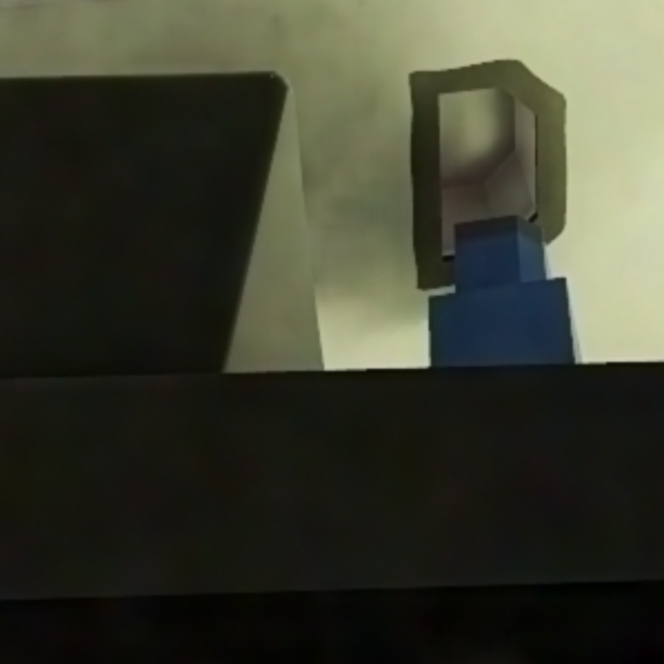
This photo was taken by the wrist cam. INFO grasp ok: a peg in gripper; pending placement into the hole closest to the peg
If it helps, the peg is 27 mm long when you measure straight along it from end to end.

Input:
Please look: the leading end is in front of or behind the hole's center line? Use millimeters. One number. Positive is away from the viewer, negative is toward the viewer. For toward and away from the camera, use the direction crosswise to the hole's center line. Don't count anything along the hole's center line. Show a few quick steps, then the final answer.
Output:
Leading end at [510, 286], hole at [489, 173]
Gap along the axis ≈ 9.4 mm
Pushed straight in, it lands at [492, 224]
Its miss has a component of 48.7 px away from the viewer
Scale that way ≈ 8.79 px/mm
Offset = 48.7 / 8.79 = 5.5 mm
Answer: 5.5

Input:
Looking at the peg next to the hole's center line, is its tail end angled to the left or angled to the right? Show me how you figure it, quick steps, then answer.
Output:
Leading end at [510, 286]
10 mm back along its center line: [516, 375]
If it were straight, that would be at [533, 361]
The difference has a component of 20.6 px to the left
At about 11.29 px/mm, that's 20.6 / 11.29 = 1.8 mm
Its tail end leans asin(1.8 / 10) = 10° that way, so its leading end points to the right
Answer: left

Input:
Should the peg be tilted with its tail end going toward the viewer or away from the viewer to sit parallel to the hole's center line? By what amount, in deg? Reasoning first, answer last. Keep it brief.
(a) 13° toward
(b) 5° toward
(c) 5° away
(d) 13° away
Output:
Leading end at [510, 286]
10 mm back along its center line: [516, 375]
If it were straight, that would be at [533, 361]
The difference has a component of 9.0 px away from the viewer
At about 9.66 px/mm, that's 9.0 / 9.66 = 0.9 mm
Its tail end leans asin(0.9 / 10) = 5° that way, so its leading end points toward the viewer
Answer: b
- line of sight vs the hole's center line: 35°
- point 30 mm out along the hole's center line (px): [557, 392]
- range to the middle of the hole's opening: 17.8 cm
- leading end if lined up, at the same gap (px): [507, 232]
